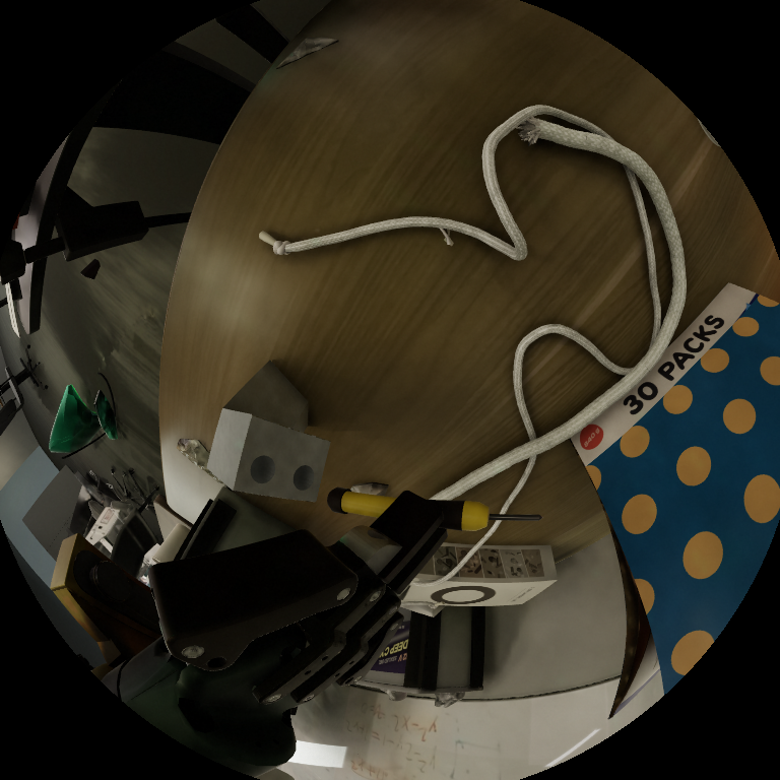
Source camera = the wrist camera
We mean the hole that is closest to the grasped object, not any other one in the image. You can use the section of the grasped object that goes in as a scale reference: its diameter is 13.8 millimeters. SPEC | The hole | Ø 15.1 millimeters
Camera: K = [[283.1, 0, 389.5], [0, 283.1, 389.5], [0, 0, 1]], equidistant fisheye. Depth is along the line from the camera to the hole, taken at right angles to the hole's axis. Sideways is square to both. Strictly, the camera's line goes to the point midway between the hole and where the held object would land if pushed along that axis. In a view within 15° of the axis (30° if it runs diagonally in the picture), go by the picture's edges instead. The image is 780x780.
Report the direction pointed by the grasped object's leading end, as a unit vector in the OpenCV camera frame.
[-0.92, 0.03, 0.39]
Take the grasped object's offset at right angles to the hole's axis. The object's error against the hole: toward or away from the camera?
Away
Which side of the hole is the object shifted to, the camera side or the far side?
The far side, 5.1 mm.
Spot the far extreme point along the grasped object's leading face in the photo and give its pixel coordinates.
(338, 501)
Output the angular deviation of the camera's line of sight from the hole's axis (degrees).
38
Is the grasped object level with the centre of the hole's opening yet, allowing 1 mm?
No
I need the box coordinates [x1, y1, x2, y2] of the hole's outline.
[293, 465, 314, 490]
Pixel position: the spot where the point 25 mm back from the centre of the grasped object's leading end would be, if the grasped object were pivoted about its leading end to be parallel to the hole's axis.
(367, 512)
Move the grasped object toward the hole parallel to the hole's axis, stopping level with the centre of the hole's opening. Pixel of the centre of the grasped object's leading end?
(307, 488)
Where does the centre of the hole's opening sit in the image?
(303, 477)
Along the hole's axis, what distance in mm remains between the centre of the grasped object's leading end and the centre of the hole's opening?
22.8 mm
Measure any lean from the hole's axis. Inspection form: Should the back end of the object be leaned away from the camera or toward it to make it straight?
The back end should be leaned 11° toward the camera.
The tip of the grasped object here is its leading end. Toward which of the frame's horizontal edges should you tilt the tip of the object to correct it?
Toward the top edge
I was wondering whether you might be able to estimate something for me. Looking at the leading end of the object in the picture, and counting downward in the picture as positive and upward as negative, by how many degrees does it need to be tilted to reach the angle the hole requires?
-10°
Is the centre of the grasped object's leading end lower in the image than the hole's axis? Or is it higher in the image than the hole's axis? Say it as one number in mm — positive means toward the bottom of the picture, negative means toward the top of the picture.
4.8
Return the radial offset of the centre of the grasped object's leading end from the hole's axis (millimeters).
7.0
